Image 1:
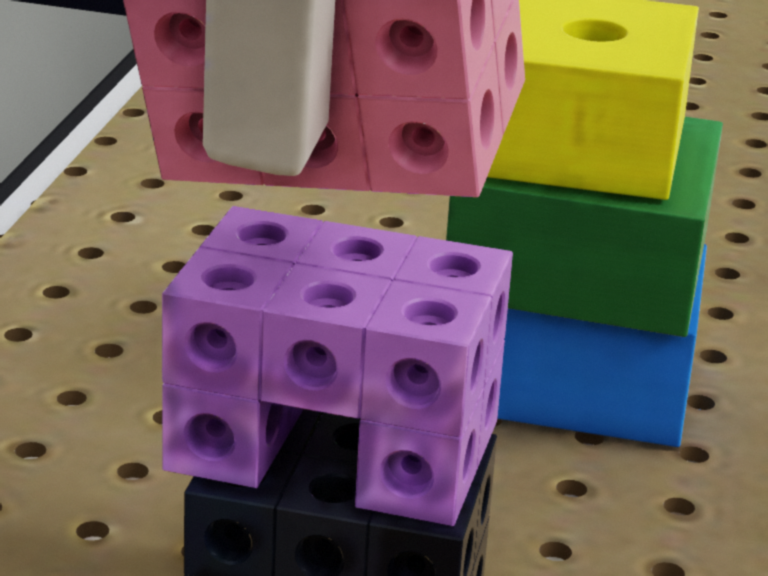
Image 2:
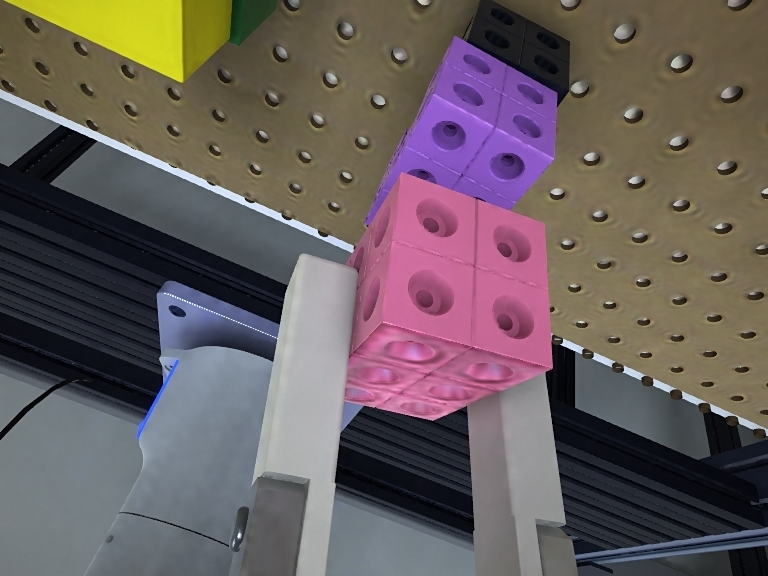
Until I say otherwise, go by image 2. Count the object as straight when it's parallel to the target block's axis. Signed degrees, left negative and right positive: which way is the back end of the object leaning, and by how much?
+8°
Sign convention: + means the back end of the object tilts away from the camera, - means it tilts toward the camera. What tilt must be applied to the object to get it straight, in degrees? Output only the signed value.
-10
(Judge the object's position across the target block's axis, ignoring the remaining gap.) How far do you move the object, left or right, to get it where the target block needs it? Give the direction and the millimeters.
2 mm right
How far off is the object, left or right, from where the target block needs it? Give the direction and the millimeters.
2 mm left
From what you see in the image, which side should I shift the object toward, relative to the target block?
The right
